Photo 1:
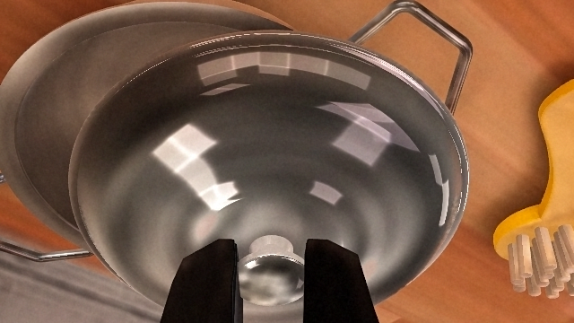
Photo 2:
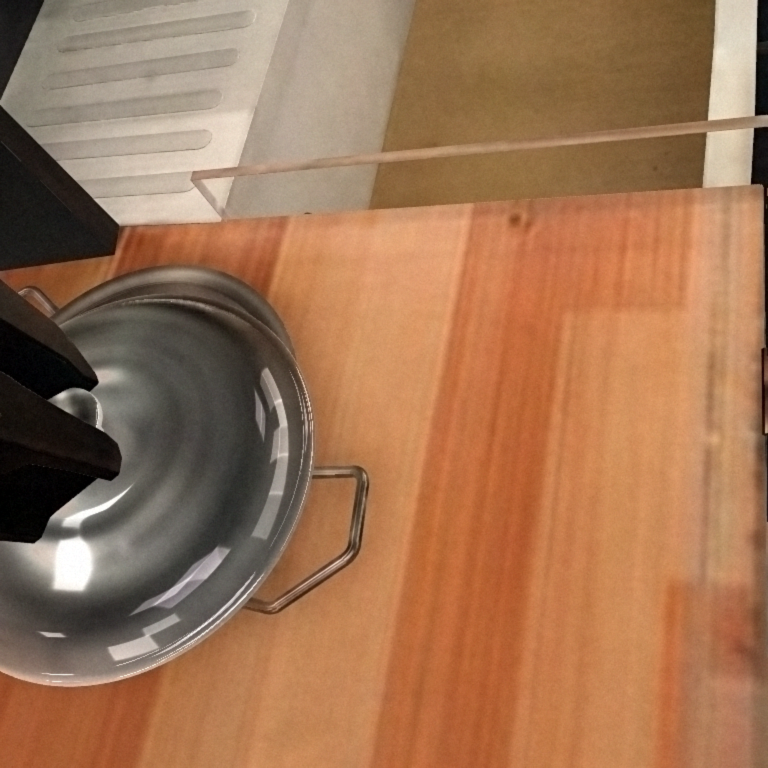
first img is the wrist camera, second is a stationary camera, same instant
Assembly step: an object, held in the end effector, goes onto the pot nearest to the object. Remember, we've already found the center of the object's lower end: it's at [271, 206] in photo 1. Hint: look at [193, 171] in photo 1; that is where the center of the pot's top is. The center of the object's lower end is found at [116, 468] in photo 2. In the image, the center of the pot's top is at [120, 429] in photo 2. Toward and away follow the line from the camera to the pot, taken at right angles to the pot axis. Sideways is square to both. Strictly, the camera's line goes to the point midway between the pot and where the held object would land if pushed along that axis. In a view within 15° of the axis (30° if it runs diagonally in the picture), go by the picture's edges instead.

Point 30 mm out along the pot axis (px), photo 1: [183, 273]
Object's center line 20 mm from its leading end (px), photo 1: [273, 273]
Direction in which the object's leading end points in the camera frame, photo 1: [-0.04, -0.64, 0.77]
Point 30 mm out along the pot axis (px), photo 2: [39, 376]
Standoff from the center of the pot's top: 12.8 mm
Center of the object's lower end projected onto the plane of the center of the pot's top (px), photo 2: [148, 487]
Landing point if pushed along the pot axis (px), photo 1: [270, 167]
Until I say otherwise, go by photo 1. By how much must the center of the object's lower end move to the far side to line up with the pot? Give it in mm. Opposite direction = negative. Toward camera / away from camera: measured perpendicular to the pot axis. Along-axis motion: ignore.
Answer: 2.6
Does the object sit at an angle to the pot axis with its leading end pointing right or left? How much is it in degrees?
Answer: 0°
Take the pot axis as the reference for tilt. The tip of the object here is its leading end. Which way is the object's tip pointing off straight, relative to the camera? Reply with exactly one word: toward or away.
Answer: away
